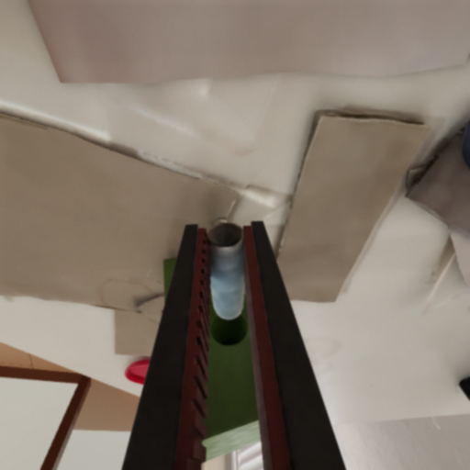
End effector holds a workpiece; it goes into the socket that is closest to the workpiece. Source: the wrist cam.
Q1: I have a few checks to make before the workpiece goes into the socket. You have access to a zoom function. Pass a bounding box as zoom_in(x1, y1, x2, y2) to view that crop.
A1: zoom_in(130, 190, 320, 380)
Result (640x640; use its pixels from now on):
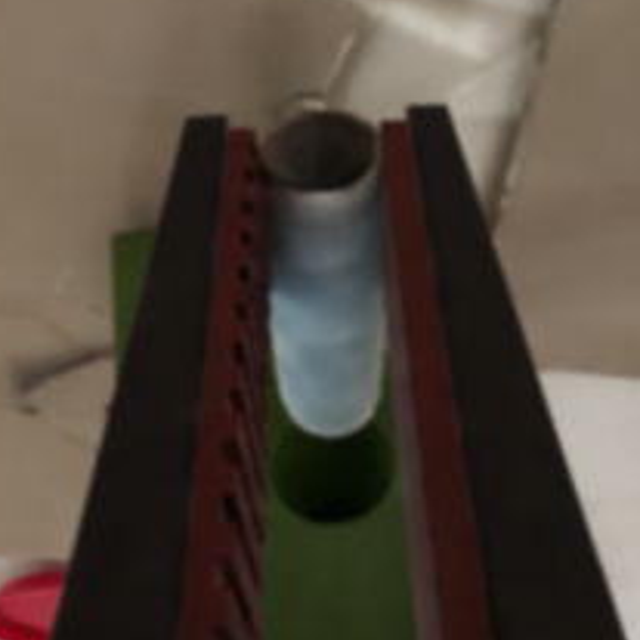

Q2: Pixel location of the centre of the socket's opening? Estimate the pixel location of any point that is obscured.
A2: [333, 464]

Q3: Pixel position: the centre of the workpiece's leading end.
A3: [331, 397]

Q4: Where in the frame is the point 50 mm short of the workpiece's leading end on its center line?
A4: [322, 170]

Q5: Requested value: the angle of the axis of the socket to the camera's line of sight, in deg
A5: 31°

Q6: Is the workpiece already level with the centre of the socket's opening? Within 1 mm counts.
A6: no

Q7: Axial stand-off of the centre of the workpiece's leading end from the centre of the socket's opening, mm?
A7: 21.6 mm

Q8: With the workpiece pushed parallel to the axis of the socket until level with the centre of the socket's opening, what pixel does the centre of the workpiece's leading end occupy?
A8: [335, 473]

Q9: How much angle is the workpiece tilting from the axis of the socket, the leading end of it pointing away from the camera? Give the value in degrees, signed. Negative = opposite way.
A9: 6

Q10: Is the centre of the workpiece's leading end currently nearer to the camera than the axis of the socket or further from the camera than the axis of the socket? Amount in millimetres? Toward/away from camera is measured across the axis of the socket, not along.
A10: nearer, 1.7 mm

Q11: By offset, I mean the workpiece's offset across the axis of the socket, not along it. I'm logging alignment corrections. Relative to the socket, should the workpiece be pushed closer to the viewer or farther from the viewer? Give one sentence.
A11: It should be pushed farther from the viewer.

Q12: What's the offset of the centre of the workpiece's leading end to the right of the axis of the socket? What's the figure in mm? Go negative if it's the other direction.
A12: 0.2
